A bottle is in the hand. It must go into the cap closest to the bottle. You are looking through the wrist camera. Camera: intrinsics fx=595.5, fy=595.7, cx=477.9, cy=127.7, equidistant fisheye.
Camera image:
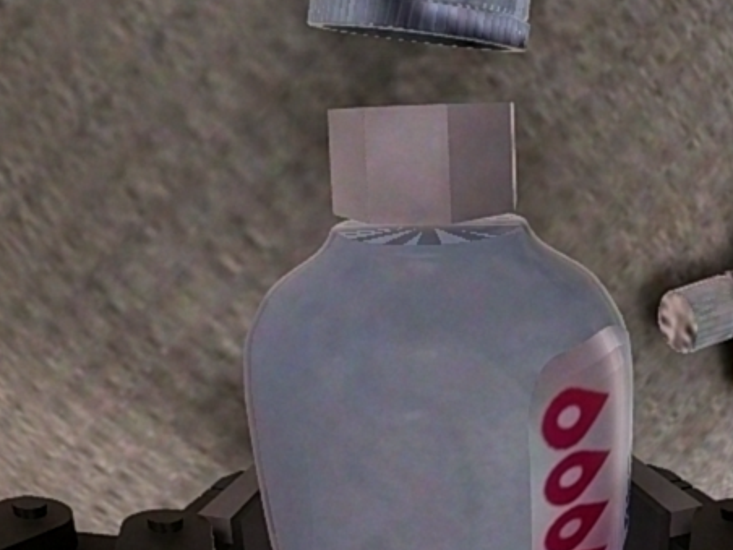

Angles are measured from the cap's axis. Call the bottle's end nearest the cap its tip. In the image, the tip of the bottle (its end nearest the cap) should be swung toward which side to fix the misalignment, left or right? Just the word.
right
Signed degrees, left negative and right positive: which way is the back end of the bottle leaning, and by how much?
+9°
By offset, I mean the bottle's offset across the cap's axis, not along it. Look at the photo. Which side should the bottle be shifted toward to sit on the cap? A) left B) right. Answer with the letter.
A
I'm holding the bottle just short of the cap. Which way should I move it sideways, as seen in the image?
Left.
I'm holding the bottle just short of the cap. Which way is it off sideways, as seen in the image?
Right.
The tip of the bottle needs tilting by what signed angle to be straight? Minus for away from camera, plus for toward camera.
+5°
